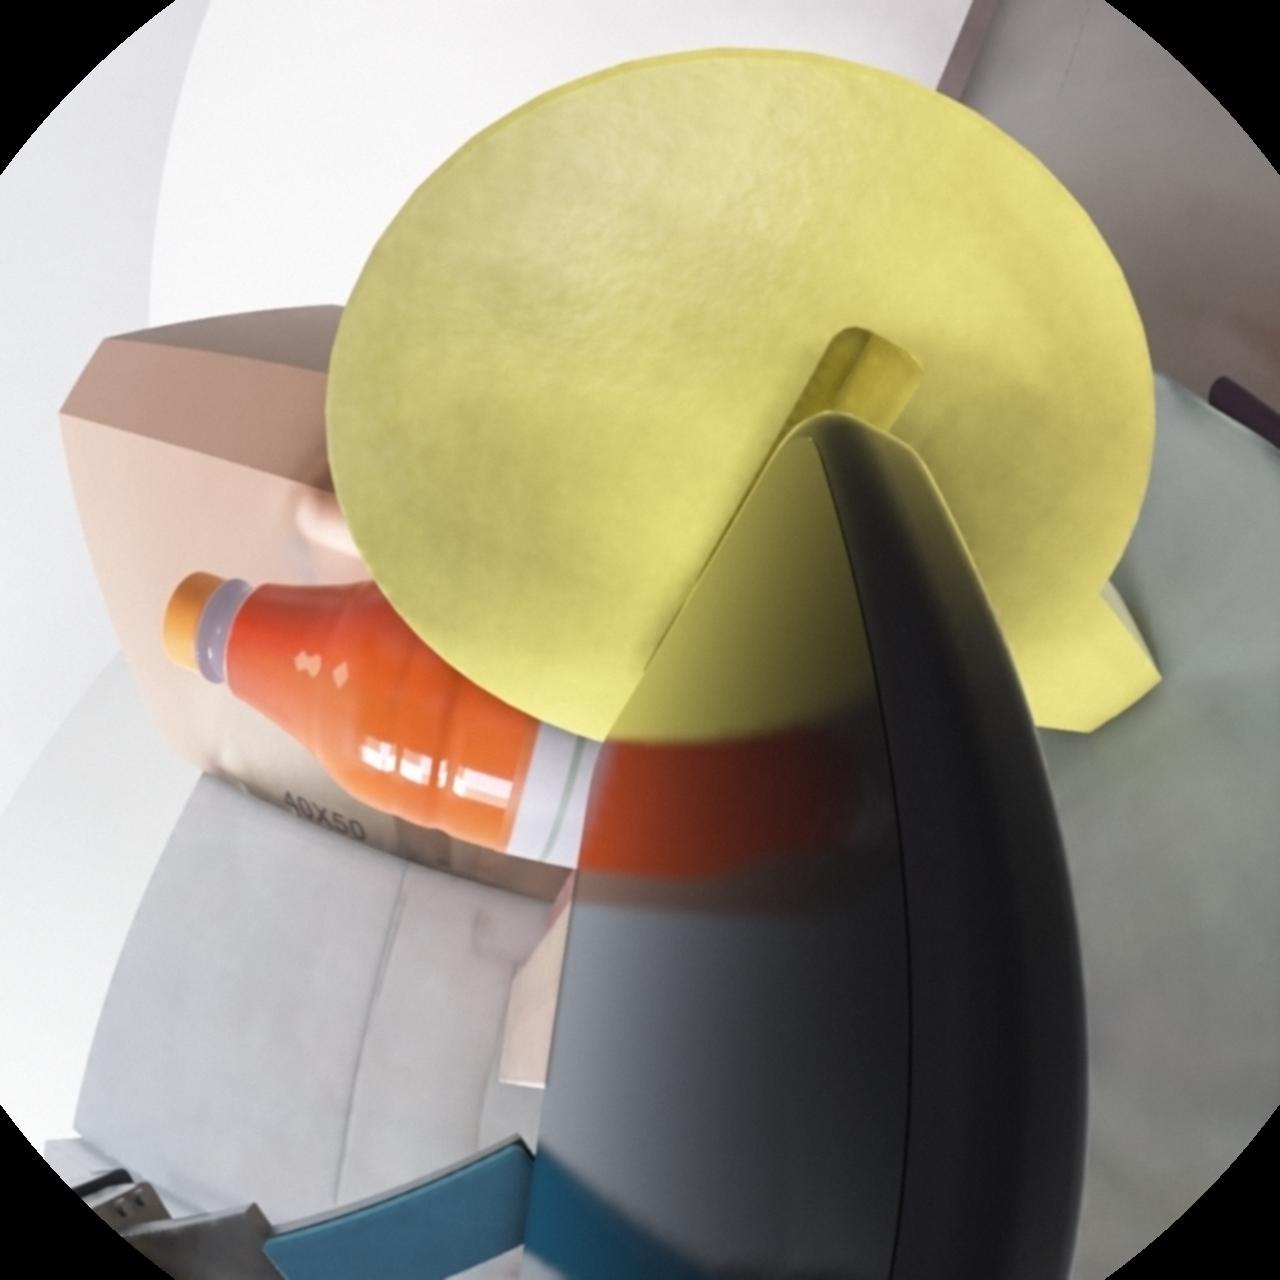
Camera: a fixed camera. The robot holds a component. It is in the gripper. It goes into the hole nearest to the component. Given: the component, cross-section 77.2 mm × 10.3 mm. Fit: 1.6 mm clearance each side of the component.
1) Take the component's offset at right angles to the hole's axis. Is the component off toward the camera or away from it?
toward

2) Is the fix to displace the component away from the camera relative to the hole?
Yes

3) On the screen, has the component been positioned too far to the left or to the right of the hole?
It has been positioned too far to the left.

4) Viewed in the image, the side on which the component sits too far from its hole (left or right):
Left

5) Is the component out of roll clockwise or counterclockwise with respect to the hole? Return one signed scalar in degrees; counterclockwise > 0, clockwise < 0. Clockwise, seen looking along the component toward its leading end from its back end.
-1

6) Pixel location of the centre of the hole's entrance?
(754, 556)

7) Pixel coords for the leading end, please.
(701, 636)

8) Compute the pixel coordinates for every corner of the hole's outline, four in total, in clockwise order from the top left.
(843, 316), (932, 365), (698, 694), (638, 678)

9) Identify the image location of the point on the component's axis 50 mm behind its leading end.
(674, 1048)

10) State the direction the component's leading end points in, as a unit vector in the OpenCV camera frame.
[0.10, -0.77, 0.63]

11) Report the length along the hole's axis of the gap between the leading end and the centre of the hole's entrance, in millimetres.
19.2 mm

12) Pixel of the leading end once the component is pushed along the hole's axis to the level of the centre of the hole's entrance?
(703, 542)
